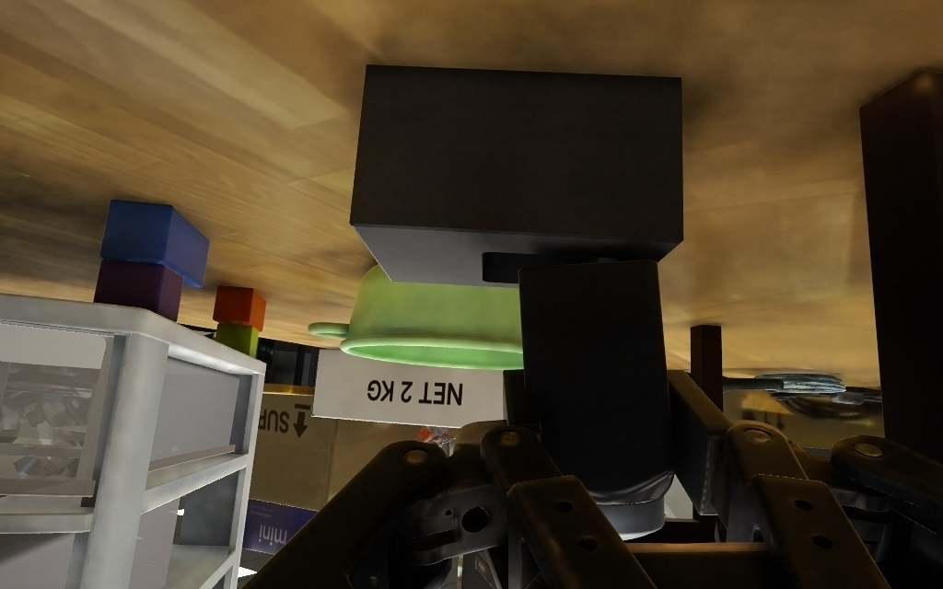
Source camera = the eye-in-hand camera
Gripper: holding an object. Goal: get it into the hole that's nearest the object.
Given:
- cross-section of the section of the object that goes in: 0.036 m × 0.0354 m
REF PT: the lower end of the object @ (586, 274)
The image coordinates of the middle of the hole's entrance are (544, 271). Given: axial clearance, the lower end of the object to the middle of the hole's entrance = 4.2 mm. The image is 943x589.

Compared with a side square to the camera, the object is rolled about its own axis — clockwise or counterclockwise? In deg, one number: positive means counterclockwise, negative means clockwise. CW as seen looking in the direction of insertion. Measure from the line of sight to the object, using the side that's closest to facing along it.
0

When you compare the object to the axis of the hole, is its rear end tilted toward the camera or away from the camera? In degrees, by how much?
away, 4 deg

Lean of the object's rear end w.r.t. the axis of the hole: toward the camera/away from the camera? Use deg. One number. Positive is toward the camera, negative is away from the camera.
-4

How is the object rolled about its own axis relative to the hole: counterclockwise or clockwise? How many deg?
counterclockwise, 11 deg

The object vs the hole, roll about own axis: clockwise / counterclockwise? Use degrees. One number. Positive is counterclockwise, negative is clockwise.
11

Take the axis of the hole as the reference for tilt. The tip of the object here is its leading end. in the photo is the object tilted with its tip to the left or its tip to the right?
left

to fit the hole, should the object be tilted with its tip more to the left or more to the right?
right

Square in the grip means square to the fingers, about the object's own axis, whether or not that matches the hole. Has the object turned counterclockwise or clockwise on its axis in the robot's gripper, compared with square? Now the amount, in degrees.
counterclockwise, 11 deg

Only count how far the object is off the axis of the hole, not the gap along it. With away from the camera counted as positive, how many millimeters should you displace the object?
14.2 mm

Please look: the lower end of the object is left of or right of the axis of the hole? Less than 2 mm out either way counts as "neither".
right

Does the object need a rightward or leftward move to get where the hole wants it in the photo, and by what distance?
Leftward, 12.4 mm

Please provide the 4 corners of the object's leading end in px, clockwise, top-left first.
(516, 267), (658, 258), (646, 281), (531, 287)

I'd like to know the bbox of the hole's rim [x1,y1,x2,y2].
[481, 251, 622, 288]

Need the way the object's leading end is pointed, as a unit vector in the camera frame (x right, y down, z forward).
[-0.02, -0.99, 0.14]

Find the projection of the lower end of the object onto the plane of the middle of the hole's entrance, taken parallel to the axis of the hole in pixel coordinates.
(587, 260)
